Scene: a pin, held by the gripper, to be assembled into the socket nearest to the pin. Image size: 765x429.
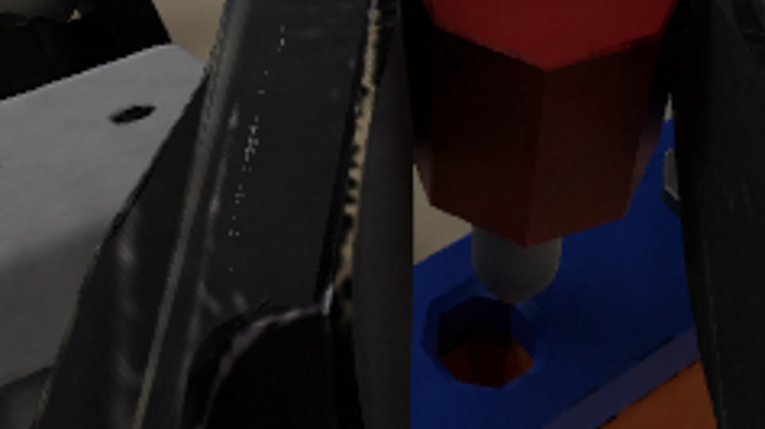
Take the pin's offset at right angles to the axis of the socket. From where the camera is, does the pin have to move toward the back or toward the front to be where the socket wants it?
front
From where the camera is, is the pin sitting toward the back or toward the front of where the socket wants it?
back
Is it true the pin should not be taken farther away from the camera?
Yes
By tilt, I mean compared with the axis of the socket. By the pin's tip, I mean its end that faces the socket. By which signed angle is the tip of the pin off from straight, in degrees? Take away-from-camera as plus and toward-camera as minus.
+7.5°
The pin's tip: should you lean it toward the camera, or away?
toward
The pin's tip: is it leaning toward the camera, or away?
away
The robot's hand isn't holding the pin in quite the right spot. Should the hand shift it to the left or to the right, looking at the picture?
It should shift it to the left.
